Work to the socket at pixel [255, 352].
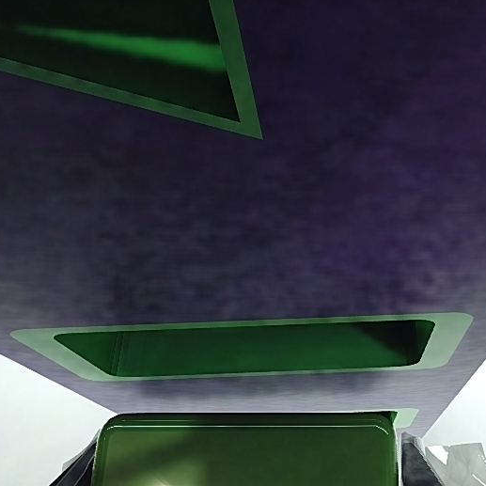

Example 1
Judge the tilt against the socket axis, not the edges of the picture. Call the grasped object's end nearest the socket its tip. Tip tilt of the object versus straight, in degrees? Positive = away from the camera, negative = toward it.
-9°
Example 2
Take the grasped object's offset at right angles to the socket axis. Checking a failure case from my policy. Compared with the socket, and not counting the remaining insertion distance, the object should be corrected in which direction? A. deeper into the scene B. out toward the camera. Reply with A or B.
B
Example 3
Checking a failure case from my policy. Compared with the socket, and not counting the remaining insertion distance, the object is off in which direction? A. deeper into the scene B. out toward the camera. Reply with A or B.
A
